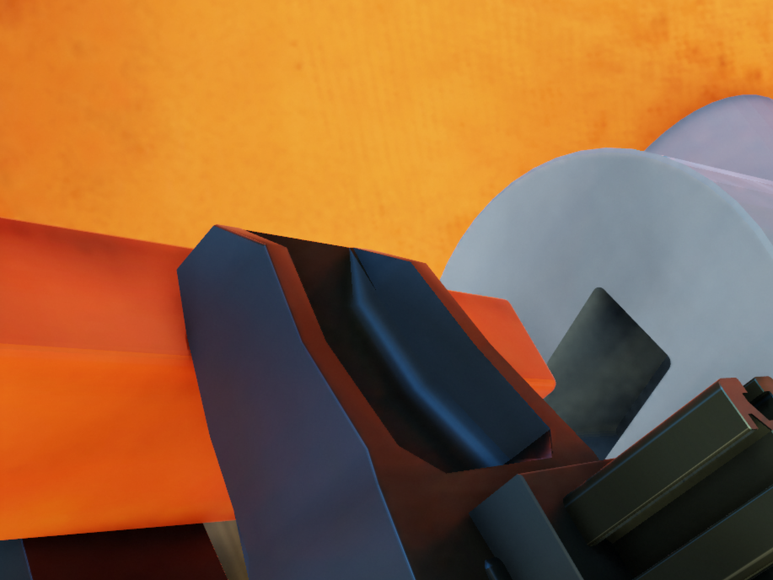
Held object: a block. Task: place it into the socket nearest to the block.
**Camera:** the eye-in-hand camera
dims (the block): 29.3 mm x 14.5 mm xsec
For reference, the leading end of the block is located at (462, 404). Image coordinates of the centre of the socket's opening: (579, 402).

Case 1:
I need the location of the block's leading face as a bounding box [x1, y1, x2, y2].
[375, 296, 563, 507]

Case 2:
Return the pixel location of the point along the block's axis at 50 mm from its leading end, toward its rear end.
(150, 395)

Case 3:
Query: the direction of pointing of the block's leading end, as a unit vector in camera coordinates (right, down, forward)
[0.64, 0.11, 0.76]

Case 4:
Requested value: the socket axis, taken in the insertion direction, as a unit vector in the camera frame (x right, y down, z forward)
[0.75, 0.06, 0.65]

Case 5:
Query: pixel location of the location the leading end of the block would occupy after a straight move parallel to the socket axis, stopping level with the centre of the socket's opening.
(608, 401)

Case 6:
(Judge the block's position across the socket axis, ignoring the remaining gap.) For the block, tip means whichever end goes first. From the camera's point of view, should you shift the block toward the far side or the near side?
The far side

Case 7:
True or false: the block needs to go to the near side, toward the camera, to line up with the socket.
False

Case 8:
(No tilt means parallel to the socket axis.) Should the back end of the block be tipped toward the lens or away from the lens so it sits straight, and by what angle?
Away from the lens, 9°

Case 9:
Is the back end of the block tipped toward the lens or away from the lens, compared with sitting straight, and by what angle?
Toward the lens, 9°

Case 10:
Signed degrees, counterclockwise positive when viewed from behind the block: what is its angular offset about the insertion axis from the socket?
-13
